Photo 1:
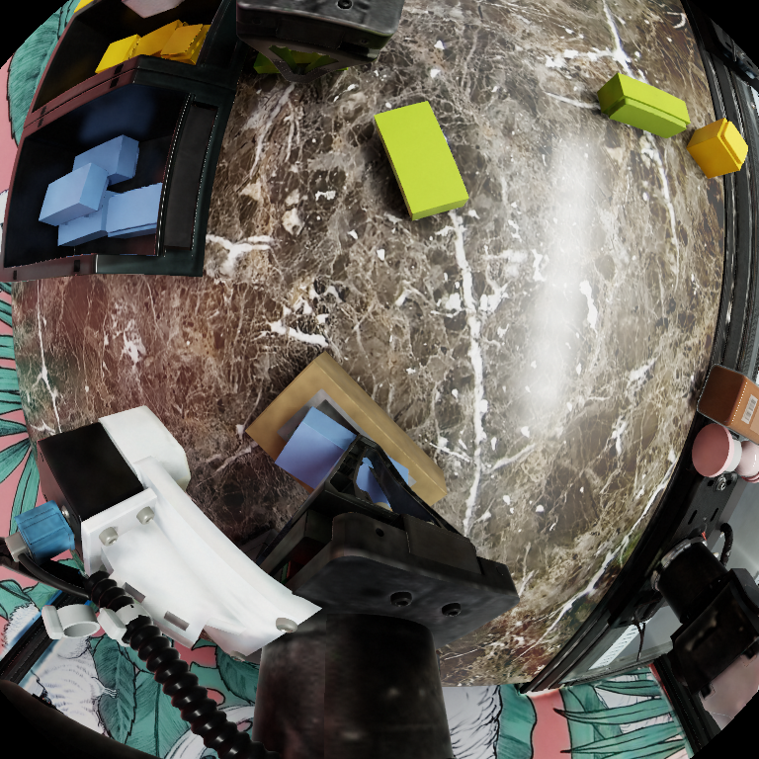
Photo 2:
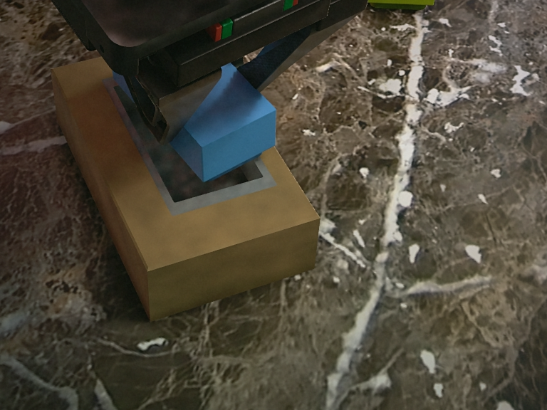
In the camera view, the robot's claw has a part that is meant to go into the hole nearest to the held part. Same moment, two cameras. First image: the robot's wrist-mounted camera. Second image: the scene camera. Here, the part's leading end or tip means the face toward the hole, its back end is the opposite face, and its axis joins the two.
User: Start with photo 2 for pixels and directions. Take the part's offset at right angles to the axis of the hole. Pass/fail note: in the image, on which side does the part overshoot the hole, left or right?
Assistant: Right

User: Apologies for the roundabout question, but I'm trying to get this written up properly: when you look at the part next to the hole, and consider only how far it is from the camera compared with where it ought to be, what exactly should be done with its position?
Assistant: Move it closer to the camera

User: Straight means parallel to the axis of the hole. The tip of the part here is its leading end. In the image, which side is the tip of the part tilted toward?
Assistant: Right

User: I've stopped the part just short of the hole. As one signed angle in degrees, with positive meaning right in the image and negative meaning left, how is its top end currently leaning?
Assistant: -2°

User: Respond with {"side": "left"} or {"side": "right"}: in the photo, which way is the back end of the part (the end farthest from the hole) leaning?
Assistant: {"side": "left"}

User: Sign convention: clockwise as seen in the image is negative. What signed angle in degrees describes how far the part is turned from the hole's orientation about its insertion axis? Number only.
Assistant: 11

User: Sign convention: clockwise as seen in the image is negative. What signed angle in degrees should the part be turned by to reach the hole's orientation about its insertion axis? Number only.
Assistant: -11

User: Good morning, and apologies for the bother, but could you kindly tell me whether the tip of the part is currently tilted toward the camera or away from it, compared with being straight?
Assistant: Away

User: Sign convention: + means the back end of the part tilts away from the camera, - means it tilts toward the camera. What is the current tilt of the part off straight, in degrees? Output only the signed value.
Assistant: -4
